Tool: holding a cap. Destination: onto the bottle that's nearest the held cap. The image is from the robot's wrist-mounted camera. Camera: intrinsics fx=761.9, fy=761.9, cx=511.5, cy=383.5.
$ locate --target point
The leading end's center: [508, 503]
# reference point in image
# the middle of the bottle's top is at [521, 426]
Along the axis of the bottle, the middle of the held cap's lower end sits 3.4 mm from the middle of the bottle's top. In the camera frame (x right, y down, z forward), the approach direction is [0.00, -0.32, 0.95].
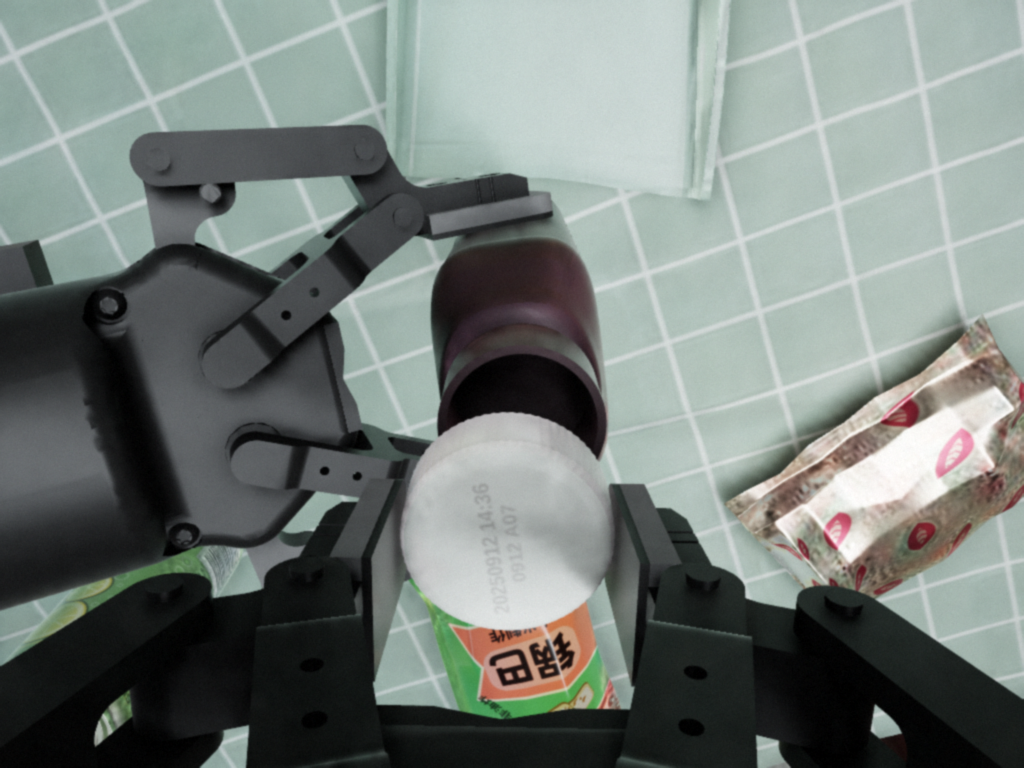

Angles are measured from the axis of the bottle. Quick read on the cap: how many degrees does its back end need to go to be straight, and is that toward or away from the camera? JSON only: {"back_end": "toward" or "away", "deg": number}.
{"back_end": "toward", "deg": 2}
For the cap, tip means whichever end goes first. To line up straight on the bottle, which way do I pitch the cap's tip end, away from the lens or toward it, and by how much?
Away from the lens, 2°
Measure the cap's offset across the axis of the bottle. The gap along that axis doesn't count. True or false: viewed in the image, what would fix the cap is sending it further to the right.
True
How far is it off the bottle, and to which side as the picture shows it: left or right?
2.9 mm to the left
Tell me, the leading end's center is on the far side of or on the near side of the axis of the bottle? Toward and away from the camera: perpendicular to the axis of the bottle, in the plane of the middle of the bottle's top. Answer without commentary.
Far side
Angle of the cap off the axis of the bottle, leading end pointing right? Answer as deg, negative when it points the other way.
1
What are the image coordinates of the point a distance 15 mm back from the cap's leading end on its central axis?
[507, 543]
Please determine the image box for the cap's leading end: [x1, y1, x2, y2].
[408, 411, 608, 588]
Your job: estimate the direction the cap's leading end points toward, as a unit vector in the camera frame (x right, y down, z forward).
[0.01, -0.35, 0.94]
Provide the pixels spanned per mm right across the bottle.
4.9
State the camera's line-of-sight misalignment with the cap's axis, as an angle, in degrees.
29°
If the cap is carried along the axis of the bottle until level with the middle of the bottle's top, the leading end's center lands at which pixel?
[508, 496]
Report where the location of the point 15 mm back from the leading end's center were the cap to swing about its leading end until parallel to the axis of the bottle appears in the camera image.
[508, 541]
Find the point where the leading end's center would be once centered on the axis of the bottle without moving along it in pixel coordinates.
[521, 432]
